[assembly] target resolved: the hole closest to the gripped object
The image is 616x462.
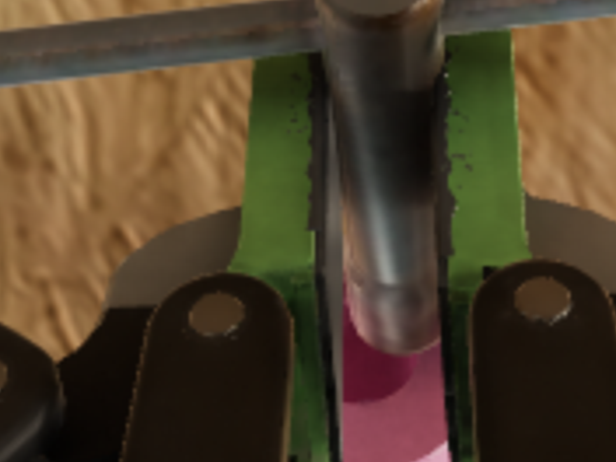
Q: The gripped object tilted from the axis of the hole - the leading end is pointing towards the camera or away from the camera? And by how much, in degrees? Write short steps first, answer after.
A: Leading end at (402, 305)
50 mm back along its center line: (388, 113)
If it were straight, that would be at (385, 41)
The difference has a component of 65.6 px towards the camera
At about 6.41 px/mm, that's 65.6 / 6.41 = 10.2 mm
Its tail end leans asin(10.2 / 50) = 12° that way, so its leading end points away from the camera
Answer: 12° away
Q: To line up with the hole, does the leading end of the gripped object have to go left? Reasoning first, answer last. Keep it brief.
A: Leading end at (402, 305), hole at (361, 351)
Gap along the axis ≈ 3.0 mm
Pushed straight in, it lands at (403, 318)
Its miss has a component of 44.5 px right
Scale that way ≈ 7.29 px/mm
Offset = 44.5 / 7.29 = 6.1 mm
Answer: yes
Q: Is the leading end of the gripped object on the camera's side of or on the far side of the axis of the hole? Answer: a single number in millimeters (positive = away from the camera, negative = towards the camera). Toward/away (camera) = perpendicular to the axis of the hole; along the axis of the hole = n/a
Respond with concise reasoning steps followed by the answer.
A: Leading end at (402, 305), hole at (361, 351)
Gap along the axis ≈ 3.0 mm
Pushed straight in, it lands at (403, 318)
Its miss has a component of 28.6 px away from the camera
Scale that way ≈ 6.49 px/mm
Offset = 28.6 / 6.49 = 4.4 mm
Answer: 4.4
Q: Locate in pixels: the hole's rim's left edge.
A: (304, 356)
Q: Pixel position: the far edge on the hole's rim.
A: (358, 301)
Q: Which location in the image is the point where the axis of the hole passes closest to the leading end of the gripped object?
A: (360, 337)
